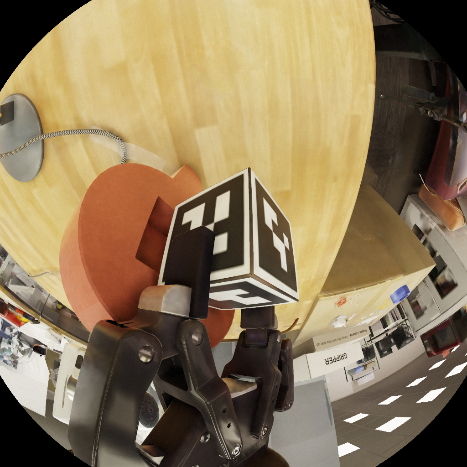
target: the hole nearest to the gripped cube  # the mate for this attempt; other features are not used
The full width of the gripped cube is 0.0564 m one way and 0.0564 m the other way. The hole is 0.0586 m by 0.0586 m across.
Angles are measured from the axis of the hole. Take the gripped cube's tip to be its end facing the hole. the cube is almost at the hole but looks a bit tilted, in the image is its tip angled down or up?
its tip is angled up.
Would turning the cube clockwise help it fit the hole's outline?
Yes.
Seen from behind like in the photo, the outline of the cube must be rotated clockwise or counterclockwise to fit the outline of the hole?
clockwise
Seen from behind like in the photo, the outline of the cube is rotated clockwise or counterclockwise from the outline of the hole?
counterclockwise
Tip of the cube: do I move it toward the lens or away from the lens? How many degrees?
Toward the lens, 11°
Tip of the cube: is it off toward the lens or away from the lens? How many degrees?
Away from the lens, 11°
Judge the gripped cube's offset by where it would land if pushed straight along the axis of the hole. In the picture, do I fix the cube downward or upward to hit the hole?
Fix it upward in the picture.
